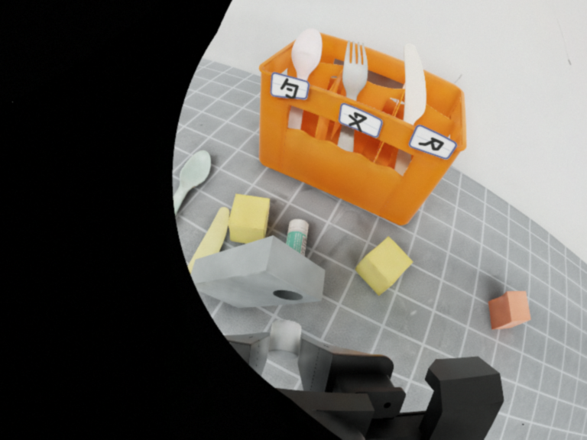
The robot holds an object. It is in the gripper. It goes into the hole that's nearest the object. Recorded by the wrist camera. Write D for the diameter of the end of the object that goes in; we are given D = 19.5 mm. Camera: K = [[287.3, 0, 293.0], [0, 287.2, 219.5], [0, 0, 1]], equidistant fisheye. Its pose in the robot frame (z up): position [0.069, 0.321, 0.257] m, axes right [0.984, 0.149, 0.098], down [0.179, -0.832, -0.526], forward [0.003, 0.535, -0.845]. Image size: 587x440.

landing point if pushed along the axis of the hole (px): (291, 296)
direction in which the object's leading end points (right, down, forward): [0.11, -0.69, 0.72]
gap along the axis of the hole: 21.6 mm
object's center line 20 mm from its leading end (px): (282, 353)

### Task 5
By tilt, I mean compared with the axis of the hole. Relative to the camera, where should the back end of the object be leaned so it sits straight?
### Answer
Away from the camera

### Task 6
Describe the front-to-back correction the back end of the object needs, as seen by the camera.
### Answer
Leaning away from the camera

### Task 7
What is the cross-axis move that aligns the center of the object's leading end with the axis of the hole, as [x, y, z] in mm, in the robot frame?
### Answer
[-2.7, 0.0, -0.1]
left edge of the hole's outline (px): (272, 292)

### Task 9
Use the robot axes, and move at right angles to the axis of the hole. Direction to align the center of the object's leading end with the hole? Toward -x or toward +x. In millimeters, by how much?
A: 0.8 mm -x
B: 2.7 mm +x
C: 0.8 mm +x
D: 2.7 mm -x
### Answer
D
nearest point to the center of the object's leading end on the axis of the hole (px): (282, 325)

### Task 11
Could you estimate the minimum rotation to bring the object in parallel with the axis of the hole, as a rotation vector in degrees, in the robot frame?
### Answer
[13, 0, 0]
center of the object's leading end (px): (286, 326)
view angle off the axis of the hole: 73 deg
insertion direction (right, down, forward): [0.15, -0.83, 0.54]

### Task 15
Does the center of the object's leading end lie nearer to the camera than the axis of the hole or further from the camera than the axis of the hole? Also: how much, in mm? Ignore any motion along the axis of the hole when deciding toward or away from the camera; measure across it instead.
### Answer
Can't tell exactly from this view: probably between 8.0 mm nearer and 2.0 mm further. A closer look or another angle would help.
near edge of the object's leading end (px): (287, 319)
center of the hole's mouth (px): (287, 295)
